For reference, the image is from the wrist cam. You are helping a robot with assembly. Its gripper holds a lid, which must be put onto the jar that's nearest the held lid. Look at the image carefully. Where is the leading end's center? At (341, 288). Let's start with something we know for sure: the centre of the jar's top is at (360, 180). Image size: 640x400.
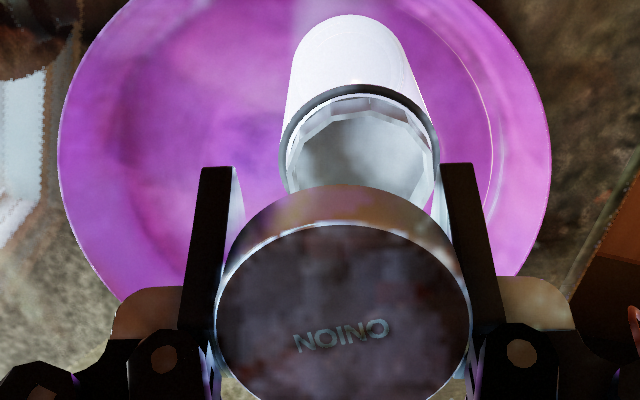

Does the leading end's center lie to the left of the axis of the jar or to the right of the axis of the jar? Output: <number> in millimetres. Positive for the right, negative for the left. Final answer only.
-5.6
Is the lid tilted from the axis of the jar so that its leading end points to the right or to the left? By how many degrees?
right, 1.1 degrees
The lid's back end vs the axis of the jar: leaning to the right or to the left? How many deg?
left, 1.1 degrees
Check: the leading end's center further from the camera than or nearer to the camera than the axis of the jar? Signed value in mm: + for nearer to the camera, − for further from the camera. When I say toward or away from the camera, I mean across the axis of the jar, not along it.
2.9
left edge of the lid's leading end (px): (225, 295)
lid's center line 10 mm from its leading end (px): (341, 324)
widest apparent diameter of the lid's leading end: 237 px
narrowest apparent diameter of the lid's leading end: 192 px
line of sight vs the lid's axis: 36.3 degrees
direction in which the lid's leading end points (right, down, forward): [0.03, -0.47, 0.88]
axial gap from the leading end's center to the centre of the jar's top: 48.2 mm
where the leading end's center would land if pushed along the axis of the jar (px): (337, 171)
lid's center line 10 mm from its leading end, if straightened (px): (343, 324)
